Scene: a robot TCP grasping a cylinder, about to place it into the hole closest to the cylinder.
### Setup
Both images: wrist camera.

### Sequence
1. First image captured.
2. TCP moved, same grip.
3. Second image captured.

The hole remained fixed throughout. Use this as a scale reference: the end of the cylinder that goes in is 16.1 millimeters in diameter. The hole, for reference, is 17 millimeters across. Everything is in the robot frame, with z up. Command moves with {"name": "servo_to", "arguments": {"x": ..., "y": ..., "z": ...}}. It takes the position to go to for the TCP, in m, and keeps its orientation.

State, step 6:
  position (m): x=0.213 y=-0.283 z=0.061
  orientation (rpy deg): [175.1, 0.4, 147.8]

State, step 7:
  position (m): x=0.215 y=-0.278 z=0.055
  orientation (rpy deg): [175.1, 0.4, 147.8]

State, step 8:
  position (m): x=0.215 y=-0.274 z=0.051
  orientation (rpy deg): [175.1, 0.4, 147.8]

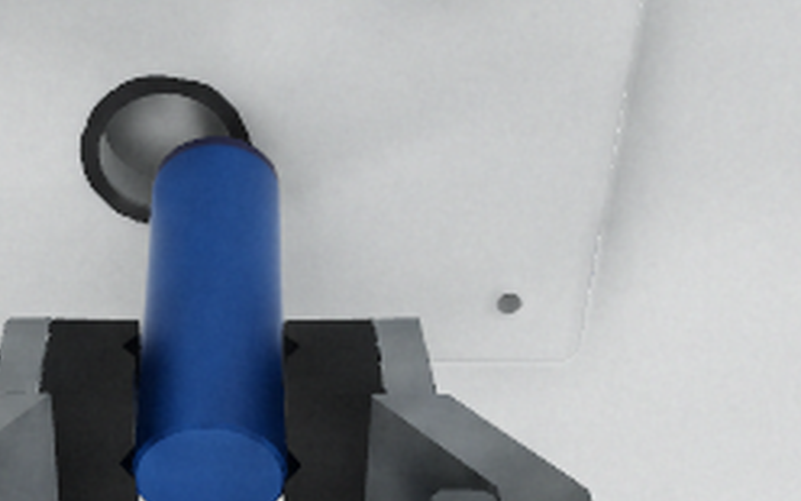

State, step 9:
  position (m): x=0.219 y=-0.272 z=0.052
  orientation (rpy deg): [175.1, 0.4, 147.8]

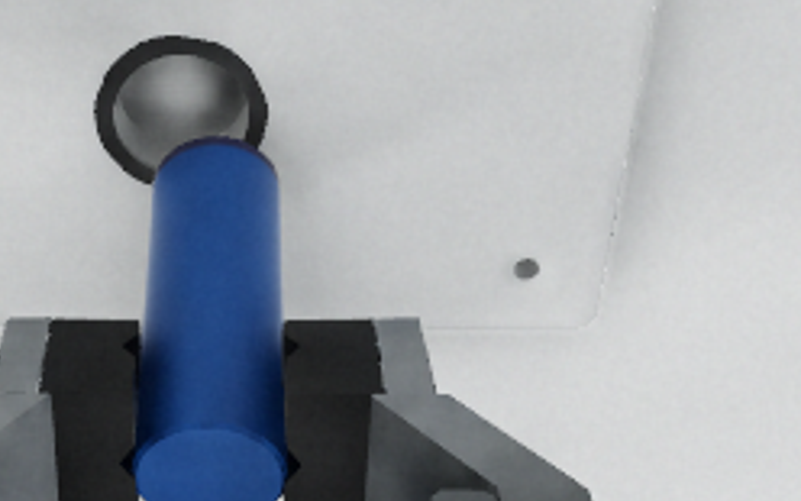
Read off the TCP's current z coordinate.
0.052
